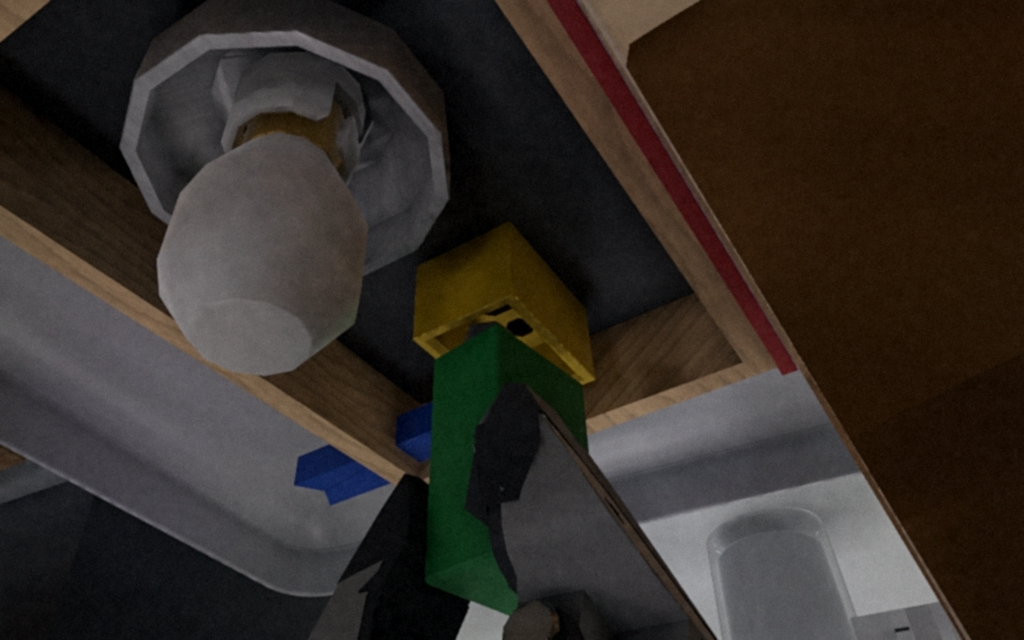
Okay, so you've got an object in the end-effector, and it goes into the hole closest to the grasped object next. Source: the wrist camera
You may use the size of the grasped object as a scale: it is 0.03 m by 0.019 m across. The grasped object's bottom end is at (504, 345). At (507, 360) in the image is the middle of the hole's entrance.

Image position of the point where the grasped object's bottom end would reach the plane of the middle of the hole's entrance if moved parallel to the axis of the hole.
(504, 335)
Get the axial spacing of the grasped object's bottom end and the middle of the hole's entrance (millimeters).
3 mm
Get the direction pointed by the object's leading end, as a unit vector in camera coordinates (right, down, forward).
[-0.03, -0.77, 0.64]
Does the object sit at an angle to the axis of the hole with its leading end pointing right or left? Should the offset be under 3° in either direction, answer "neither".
neither
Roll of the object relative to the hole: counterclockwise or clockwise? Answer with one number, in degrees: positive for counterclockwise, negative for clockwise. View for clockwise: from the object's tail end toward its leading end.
8.6
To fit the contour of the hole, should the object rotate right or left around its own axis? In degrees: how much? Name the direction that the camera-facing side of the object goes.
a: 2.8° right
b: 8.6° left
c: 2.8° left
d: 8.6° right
d
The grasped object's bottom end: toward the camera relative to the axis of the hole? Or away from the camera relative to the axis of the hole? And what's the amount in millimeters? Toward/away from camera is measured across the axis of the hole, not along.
Toward, 10 mm
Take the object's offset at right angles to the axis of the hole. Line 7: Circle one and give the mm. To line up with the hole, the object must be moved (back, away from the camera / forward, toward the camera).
Back, away from the camera, 10 mm
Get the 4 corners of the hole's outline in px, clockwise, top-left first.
(427, 341), (509, 304), (582, 378), (505, 408)
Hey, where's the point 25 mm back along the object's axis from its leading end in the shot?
(507, 442)
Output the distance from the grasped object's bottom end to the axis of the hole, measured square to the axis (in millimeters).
10 mm
